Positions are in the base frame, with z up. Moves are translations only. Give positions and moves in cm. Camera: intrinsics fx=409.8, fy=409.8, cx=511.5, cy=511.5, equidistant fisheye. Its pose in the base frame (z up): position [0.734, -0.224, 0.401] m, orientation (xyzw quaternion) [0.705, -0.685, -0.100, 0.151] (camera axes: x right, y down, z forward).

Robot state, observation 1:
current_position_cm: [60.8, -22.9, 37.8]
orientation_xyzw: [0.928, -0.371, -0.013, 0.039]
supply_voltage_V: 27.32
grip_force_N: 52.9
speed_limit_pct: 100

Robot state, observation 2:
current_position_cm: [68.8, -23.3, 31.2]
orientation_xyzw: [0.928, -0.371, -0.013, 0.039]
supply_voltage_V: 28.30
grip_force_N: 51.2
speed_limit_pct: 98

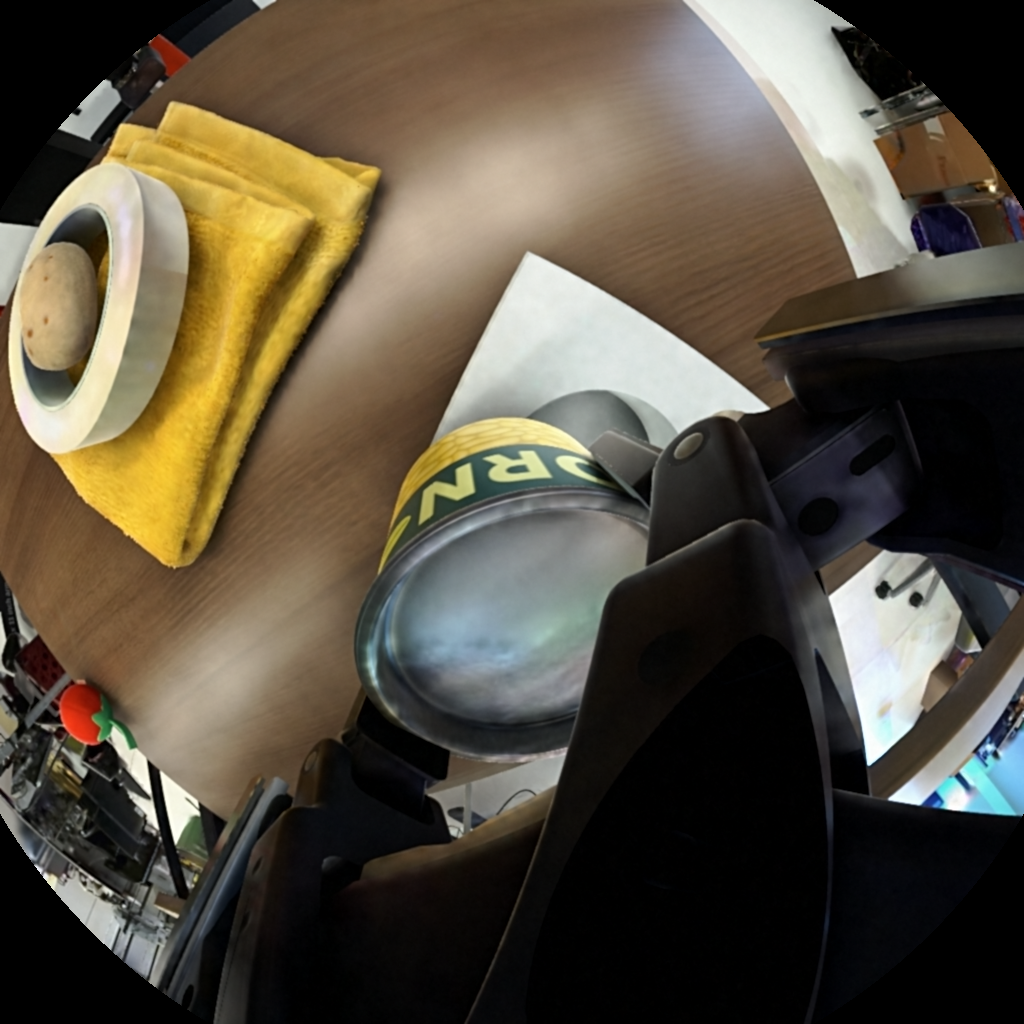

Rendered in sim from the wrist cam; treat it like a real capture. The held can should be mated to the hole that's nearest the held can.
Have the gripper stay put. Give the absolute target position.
[68.8, -23.3, 31.2]

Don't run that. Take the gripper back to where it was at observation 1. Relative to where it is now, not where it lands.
[-8.0, 0.4, 6.6]
